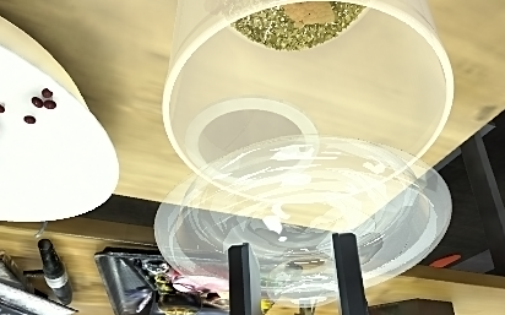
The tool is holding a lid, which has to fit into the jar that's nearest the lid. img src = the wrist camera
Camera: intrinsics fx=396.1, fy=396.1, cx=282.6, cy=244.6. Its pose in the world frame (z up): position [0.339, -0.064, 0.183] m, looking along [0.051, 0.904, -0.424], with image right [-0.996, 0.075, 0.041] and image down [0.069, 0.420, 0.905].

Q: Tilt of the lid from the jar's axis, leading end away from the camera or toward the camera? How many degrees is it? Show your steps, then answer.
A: If it were straight, the lid would be seen about 60° from end-on
It's seen about 57° from end-on
Its tail end leans 60 - 57 = 3° toward the camera, so its leading end points away from the camera
=> 3° away

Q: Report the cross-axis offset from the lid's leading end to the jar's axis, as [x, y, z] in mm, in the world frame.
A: [-3.9, -17.7, 0.0]

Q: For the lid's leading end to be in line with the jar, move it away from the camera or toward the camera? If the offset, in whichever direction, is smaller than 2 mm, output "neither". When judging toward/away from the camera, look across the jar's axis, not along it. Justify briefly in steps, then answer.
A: Leading end at (300, 213), jar at (306, 132)
Gap along the axis ≈ 19.4 mm
Pushed straight in, it lands at (296, 166)
Its miss has a component of 33.2 px away from the camera
Scale that way ≈ 1.88 px/mm
Offset = 33.2 / 1.88 = 17.7 mm
=> Toward

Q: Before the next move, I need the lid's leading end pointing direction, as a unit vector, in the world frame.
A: [0.03, 0.06, -1.00]

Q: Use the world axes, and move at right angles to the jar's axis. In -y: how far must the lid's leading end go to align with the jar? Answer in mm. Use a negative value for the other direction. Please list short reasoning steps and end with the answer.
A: Move right ≈ 4.2 mm, along [-1.00, -0.01, 0.00]
Move away from the camera ≈ -17.7 mm, along [-0.01, 1.00, 0.00]
y: 4.2 × -0.01 + -17.7 × 1.0 = -17.7 mm
=> 17.7

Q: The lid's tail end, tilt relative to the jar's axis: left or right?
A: Right

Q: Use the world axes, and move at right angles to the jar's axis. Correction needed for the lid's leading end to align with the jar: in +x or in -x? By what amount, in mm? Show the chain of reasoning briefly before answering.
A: Move right ≈ 4.2 mm, along [-1.00, -0.01, 0.00]
Move away from the camera ≈ -17.7 mm, along [-0.01, 1.00, 0.00]
x: 4.2 × -1.0 + -17.7 × -0.01 = -4.0 mm
=> 4.0 mm -x
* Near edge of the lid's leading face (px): (291, 131)
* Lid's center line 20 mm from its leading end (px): (305, 266)
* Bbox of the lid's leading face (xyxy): [183, 130, 416, 263]
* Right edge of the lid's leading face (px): (414, 201)
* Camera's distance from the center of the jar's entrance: 13.2 cm
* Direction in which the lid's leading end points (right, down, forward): [-0.06, -0.87, 0.48]
